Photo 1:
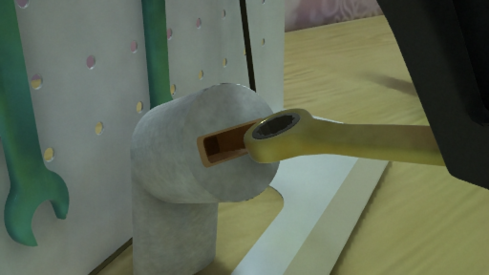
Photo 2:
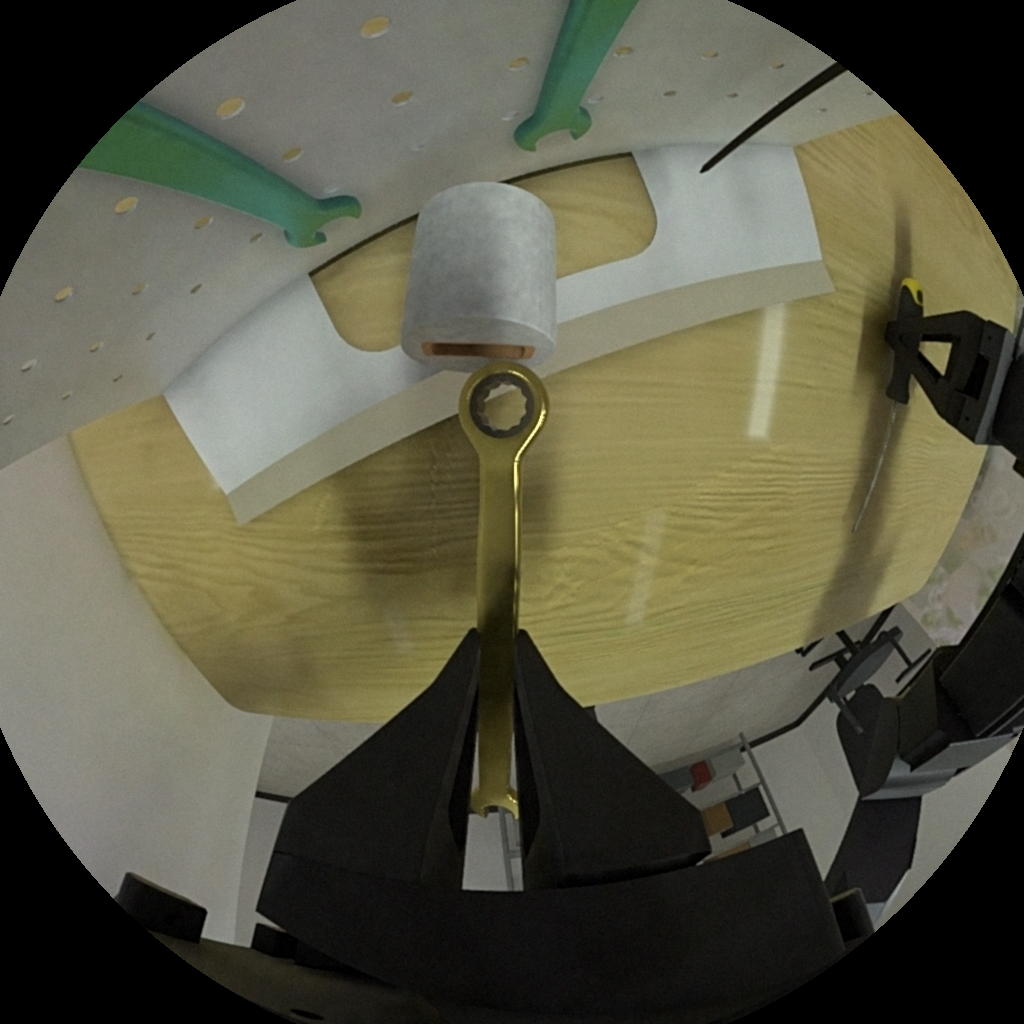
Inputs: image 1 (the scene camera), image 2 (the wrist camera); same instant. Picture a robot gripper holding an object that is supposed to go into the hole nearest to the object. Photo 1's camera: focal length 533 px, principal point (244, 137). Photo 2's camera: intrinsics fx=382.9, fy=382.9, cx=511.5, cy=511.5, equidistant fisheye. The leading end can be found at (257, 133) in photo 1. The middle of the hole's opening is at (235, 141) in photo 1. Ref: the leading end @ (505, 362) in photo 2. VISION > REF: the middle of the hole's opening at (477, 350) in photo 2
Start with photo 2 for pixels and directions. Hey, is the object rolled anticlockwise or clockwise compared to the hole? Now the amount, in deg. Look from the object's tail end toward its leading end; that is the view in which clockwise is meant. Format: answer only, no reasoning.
17° anticlockwise
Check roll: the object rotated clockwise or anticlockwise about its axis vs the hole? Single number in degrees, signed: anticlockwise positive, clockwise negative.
+17
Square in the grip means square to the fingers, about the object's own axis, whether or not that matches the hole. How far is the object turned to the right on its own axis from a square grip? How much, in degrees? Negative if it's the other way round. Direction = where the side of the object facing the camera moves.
-13
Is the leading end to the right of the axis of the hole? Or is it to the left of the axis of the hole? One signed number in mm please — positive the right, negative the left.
+6.9
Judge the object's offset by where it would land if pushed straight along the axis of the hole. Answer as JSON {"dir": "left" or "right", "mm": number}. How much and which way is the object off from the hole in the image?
{"dir": "right", "mm": 6.9}
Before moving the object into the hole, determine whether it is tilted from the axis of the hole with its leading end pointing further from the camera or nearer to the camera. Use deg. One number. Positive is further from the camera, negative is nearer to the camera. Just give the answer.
-9
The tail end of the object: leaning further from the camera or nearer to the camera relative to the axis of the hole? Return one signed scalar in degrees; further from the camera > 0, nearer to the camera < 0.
+9
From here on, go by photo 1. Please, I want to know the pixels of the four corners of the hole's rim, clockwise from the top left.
(201, 138), (259, 121), (266, 144), (209, 164)
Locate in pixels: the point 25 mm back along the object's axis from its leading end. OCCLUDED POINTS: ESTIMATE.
(312, 137)
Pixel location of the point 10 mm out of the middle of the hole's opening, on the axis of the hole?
(253, 138)
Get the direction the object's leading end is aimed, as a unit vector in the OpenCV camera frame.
[-0.60, -0.05, 0.80]
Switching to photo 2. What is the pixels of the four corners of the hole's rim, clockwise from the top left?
(429, 343), (526, 346), (522, 358), (433, 355)
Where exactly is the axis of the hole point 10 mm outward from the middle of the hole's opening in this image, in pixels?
(475, 388)
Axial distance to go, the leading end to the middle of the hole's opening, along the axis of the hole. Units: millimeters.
3.0 mm
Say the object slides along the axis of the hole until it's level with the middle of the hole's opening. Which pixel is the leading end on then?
(506, 350)
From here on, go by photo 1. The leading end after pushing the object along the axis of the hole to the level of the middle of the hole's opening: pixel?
(251, 134)
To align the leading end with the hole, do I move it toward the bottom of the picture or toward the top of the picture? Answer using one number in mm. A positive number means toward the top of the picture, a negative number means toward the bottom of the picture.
-1.3
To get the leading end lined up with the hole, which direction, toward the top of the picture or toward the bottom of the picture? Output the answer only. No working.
down
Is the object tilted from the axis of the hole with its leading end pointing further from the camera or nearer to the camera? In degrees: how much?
1° nearer
